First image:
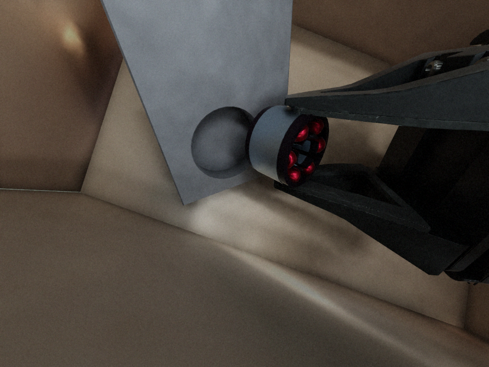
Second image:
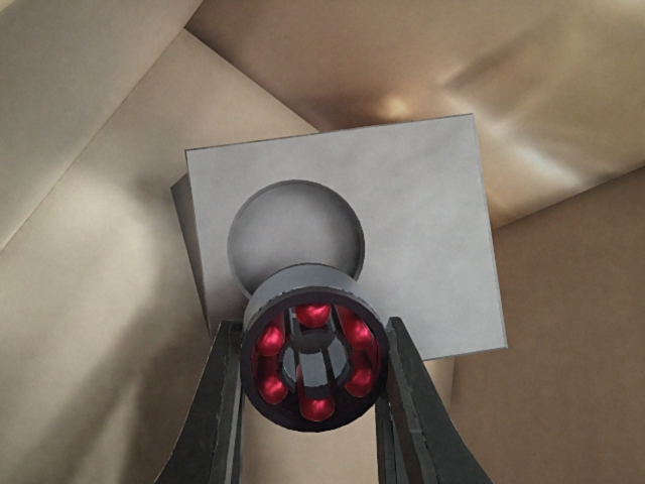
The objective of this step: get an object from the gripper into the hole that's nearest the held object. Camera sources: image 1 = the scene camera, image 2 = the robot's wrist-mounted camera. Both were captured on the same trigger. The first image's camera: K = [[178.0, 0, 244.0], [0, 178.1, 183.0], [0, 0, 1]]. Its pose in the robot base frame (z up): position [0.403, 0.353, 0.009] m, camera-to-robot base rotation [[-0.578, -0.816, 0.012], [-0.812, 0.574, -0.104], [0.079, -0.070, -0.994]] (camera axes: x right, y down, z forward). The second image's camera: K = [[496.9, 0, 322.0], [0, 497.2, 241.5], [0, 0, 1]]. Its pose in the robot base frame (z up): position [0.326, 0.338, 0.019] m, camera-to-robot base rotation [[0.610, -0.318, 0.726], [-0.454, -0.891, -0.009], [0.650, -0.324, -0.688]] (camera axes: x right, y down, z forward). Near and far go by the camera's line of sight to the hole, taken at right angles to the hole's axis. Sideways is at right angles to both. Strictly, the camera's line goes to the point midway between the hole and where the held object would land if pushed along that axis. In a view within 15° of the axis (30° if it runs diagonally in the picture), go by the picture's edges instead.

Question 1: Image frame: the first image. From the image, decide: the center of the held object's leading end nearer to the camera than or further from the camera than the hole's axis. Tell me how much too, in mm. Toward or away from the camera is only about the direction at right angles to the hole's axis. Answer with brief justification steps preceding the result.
Leading end at (269, 140), hole at (228, 146)
Gap along the axis ≈ 7.2 mm
Pushed straight in, it lands at (262, 135)
Its miss has a component of 21.6 px further from the camera
Scale that way ≈ 1.5 px/mm
Offset = 21.6 / 1.5 = 14.4 mm
Final answer: 14.4 mm further
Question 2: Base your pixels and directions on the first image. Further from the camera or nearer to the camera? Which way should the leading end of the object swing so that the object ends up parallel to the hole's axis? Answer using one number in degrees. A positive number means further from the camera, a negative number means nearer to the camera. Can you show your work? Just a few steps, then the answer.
Leading end at (269, 140)
20 mm back along its center line: (300, 150)
If it were straight, that would be at (293, 154)
The difference has a component of 4.7 px further from the camera
At about 1.42 px/mm, that's 4.7 / 1.42 = 3.3 mm
Its back end leans asin(3.3 / 20) = 9° that way, so its leading end points nearer to the camera
Final answer: 9
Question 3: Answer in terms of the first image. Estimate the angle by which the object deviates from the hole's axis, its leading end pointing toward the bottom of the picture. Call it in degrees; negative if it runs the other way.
11
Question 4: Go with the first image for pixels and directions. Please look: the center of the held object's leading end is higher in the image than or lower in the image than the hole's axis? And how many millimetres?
15.2 mm higher
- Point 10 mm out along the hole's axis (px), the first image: (236, 153)
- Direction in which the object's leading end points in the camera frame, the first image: [-0.66, -0.40, 0.64]
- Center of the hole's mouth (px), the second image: (296, 248)
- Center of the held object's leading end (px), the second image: (308, 323)
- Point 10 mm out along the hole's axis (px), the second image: (296, 248)
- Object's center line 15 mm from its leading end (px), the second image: (313, 347)
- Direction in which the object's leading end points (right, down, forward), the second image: [-0.10, -0.23, 0.97]
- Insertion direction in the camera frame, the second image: [-0.06, 0.02, 1.00]
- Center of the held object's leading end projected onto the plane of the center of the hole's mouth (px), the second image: (307, 320)
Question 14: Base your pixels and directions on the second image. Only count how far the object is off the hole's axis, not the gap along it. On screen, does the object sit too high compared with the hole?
No
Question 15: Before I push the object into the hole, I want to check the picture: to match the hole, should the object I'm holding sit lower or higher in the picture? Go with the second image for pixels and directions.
higher
